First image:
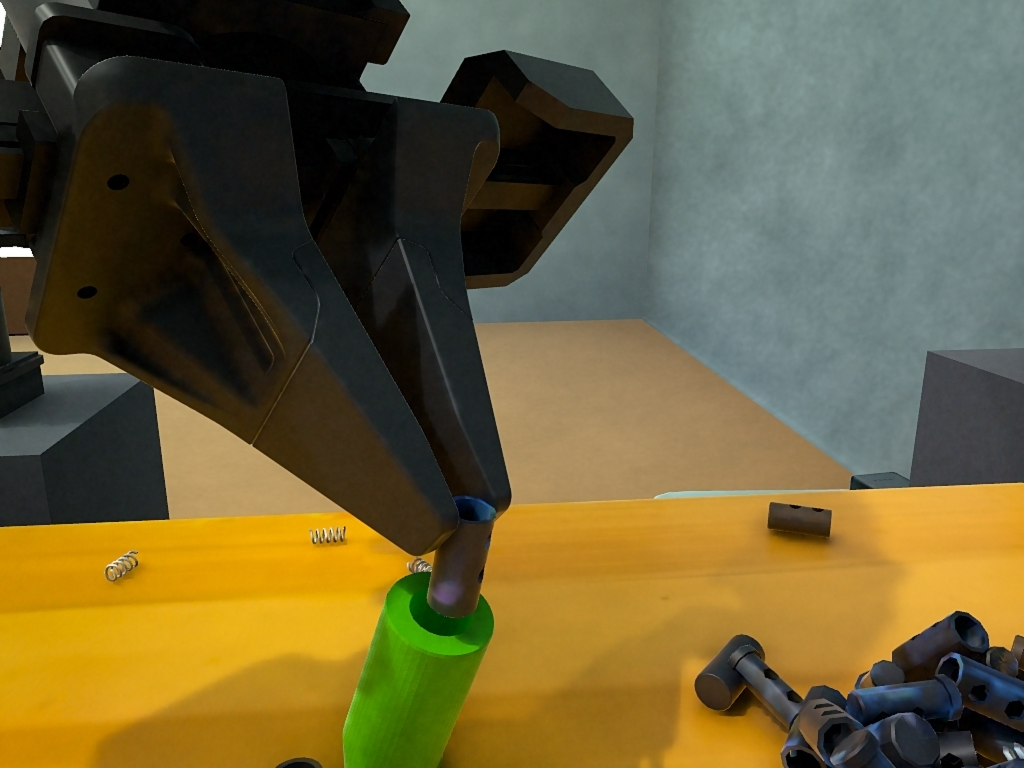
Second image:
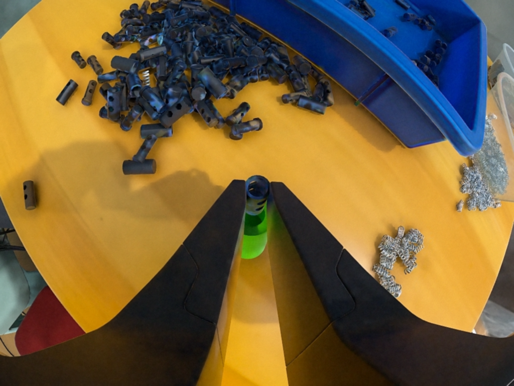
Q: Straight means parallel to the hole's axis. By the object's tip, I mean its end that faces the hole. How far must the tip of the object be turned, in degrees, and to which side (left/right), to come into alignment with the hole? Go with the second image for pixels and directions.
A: 2 degrees, right
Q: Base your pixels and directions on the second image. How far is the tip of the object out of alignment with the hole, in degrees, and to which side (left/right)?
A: 2 degrees, left
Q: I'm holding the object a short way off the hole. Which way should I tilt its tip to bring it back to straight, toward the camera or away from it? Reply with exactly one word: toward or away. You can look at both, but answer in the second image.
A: toward
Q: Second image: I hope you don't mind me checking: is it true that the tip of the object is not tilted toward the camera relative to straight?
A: Yes
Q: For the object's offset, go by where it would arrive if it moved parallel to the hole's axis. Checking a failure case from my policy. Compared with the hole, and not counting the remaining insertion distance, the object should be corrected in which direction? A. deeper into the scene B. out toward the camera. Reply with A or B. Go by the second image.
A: B
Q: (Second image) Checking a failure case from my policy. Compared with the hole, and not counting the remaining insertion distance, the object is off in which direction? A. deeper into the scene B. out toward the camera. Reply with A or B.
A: A
